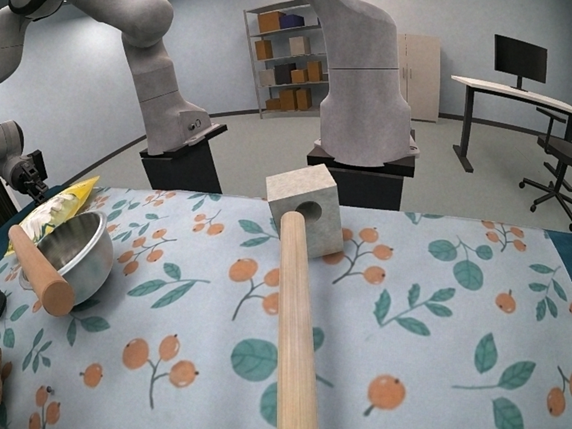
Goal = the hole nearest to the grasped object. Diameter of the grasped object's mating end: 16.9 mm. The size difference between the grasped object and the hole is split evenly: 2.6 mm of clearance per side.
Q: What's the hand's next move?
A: Swing the grasped object's rear end 6.7 degrees right and 3.0 degrees toward the camera, pivoting on its leading end. Shift the grasped object 12.8 mm right and 9.3 mm away from the camera. Then slide it straight in.
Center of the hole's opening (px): [308, 213]
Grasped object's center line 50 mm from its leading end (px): [294, 275]
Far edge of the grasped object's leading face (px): [295, 228]
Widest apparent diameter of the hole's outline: 28 px
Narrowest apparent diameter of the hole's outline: 23 px
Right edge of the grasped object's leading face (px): [304, 217]
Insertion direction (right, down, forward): [-0.10, -0.55, 0.83]
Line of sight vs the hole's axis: 35.1 degrees
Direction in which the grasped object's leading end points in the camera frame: [0.00, -0.62, 0.79]
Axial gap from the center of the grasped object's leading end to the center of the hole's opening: 16.4 mm
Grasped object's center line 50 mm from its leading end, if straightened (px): [303, 270]
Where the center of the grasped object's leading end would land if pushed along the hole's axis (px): [290, 207]
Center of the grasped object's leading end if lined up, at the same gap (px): [312, 225]
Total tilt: 7.3 degrees
